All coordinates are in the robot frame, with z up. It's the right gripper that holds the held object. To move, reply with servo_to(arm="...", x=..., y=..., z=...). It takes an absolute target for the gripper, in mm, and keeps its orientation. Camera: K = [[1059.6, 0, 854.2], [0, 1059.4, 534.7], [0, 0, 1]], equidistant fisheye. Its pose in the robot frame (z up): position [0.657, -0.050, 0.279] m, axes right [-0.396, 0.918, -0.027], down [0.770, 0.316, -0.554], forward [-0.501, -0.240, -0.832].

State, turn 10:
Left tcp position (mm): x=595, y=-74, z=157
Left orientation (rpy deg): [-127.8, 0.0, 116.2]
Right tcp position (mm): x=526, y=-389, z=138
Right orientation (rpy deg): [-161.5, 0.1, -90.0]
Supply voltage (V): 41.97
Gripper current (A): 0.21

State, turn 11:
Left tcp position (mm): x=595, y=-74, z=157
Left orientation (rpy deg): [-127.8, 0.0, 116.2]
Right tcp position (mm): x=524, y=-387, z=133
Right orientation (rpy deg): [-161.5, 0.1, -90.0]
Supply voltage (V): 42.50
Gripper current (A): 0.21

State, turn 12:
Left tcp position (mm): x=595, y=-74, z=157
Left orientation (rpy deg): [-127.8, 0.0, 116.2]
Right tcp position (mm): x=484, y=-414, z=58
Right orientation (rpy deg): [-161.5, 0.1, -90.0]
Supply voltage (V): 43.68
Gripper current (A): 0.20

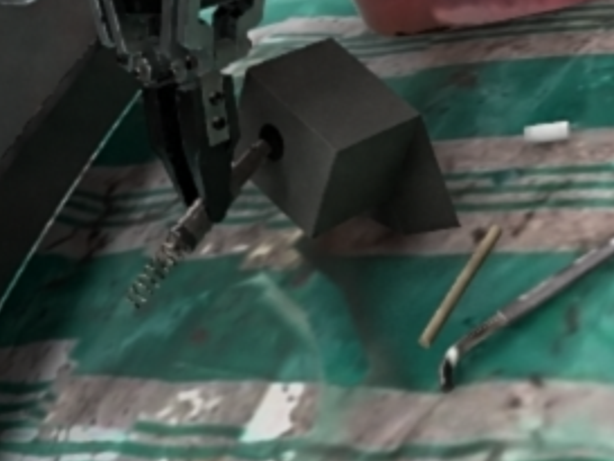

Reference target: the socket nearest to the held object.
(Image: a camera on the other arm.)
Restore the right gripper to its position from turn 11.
servo_to(arm="right", x=524, y=-387, z=133)
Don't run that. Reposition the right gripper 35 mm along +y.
servo_to(arm="right", x=484, y=-379, z=58)
